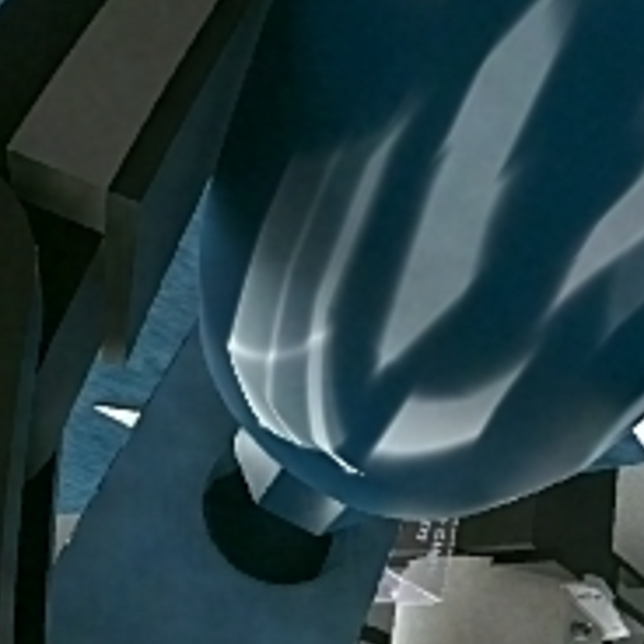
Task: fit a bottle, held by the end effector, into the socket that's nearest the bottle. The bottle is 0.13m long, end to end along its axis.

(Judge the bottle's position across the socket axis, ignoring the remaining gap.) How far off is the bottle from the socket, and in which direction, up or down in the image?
3.3 mm up
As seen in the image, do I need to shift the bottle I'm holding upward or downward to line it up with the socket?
downward
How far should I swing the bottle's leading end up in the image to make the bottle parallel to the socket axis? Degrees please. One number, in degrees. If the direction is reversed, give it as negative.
+5.2
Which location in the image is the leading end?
(315, 455)
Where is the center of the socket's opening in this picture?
(284, 504)
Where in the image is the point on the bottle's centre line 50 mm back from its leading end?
(502, 190)
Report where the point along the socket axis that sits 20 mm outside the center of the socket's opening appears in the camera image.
(319, 457)
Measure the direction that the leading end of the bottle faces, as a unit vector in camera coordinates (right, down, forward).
[-0.37, 0.58, 0.72]
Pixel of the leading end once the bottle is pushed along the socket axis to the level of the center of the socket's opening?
(294, 483)
